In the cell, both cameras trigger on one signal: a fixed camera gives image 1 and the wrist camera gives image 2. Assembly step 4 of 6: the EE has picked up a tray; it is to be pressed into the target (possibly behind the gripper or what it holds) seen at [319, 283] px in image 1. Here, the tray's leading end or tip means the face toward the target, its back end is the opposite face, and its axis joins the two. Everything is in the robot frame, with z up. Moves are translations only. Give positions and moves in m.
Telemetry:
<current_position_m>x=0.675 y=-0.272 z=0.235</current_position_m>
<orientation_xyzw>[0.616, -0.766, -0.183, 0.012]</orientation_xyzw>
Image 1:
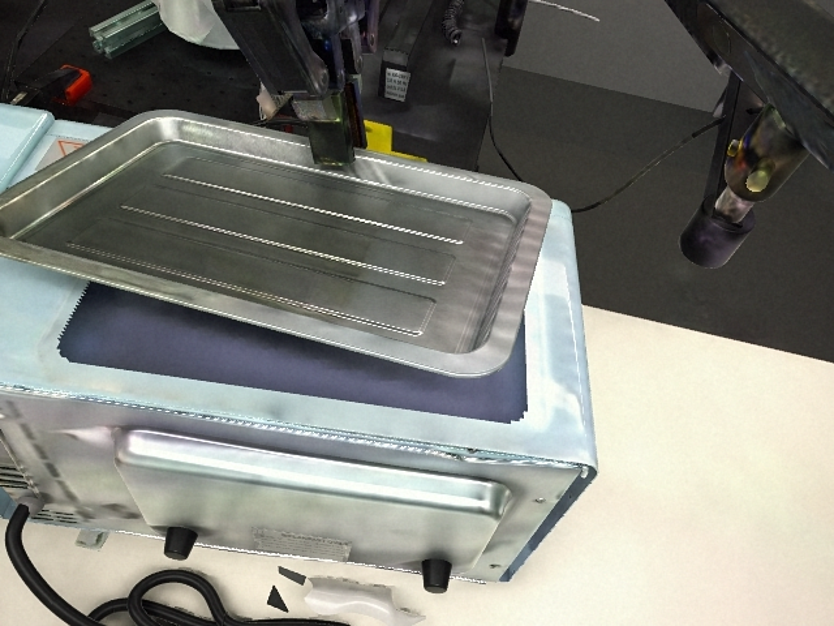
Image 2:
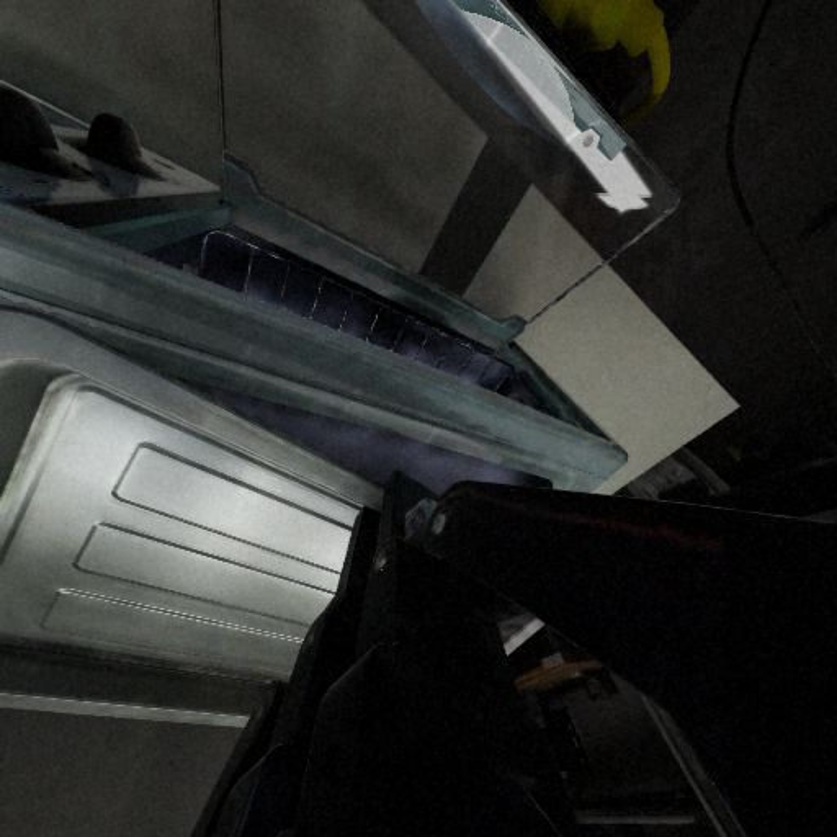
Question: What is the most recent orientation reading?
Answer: [0.616, -0.766, -0.183, 0.012]
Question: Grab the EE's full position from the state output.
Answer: x=0.675 y=-0.272 z=0.235
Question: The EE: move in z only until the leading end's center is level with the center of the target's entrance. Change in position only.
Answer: x=0.000 y=0.000 z=-0.039
